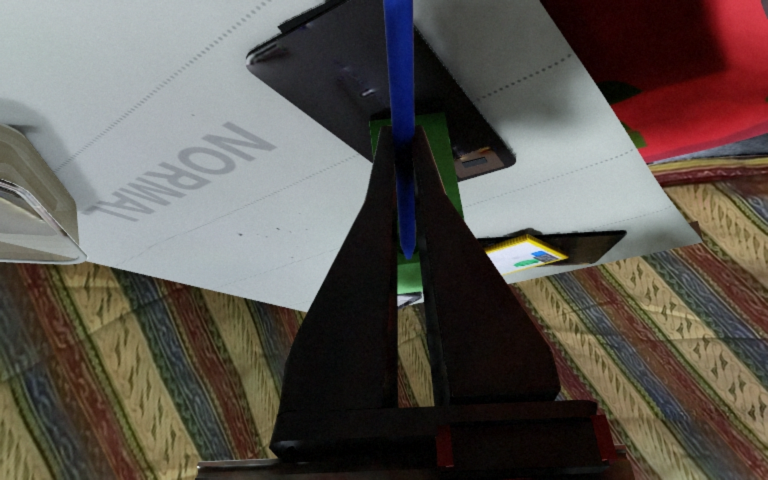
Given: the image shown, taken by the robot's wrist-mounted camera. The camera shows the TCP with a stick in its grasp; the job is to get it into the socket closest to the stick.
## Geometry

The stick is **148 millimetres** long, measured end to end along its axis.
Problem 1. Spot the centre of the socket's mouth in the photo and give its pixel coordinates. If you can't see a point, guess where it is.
x=408, y=242

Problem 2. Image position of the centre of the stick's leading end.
x=408, y=258

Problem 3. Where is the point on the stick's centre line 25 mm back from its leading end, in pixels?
x=407, y=226

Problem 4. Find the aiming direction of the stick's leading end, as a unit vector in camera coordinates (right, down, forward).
[0.06, 0.49, 0.87]

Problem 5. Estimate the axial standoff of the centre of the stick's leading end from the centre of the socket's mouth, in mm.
3.6

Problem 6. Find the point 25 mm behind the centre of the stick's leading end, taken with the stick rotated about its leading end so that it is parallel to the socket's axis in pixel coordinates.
x=408, y=235

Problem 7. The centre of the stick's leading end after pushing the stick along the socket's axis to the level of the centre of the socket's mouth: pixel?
x=408, y=261

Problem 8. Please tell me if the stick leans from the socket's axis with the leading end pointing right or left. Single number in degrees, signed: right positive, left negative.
+1

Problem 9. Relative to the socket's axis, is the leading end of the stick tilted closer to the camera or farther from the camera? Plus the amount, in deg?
8° closer

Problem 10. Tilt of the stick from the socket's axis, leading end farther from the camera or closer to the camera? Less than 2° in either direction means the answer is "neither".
closer

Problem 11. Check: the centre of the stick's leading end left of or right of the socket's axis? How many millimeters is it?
0.3 mm right

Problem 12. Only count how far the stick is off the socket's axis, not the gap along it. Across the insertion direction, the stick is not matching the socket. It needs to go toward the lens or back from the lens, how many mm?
Back from the lens, 8.4 mm.

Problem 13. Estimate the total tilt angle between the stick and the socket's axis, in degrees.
8
